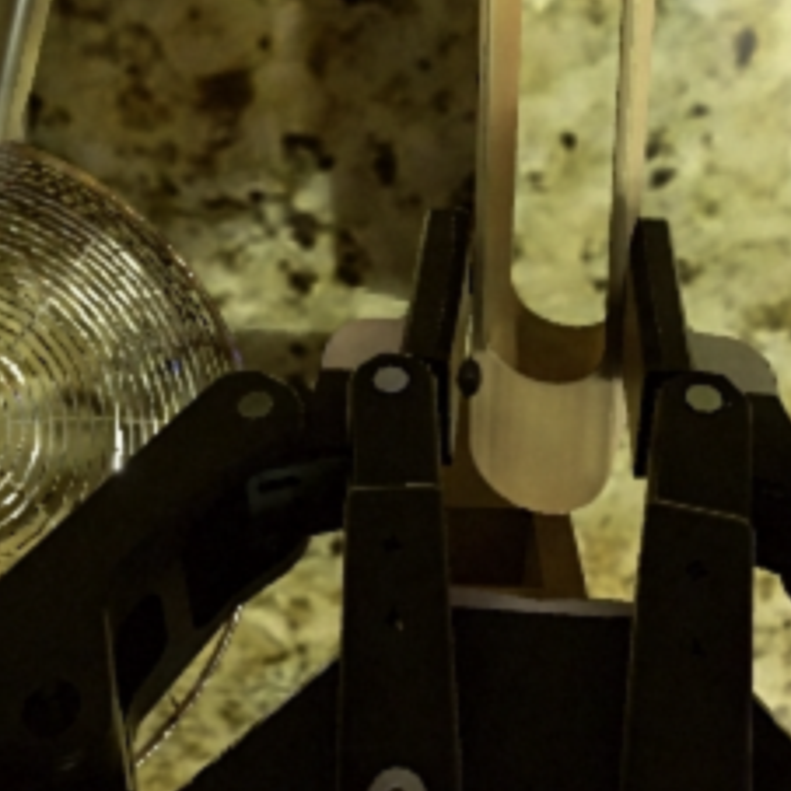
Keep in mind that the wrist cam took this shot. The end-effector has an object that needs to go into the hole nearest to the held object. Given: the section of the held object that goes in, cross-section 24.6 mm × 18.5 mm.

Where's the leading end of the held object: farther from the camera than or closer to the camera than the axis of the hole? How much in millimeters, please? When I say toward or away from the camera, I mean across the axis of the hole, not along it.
5 mm farther

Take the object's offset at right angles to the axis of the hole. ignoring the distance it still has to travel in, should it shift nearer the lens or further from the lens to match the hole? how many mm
nearer the lens, 5 mm

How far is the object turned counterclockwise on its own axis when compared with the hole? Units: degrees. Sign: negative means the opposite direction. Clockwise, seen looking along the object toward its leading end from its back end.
-20

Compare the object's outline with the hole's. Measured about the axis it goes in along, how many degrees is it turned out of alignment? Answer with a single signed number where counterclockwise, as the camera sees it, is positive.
-20 degrees

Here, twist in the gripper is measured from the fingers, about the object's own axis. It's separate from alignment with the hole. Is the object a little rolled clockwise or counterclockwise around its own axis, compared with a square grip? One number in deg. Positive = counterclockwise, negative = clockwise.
-12

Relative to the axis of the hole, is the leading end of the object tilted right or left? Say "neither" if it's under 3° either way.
Right

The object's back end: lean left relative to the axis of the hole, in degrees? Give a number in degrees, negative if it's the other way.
+4
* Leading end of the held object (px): [547, 478]
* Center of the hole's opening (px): [467, 544]
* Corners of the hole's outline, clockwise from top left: [395, 504], [531, 508], [545, 588], [397, 583]
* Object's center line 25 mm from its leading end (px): [552, 359]
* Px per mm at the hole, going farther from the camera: 4.0
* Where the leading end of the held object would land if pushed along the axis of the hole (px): [540, 537]
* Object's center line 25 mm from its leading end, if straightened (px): [562, 360]
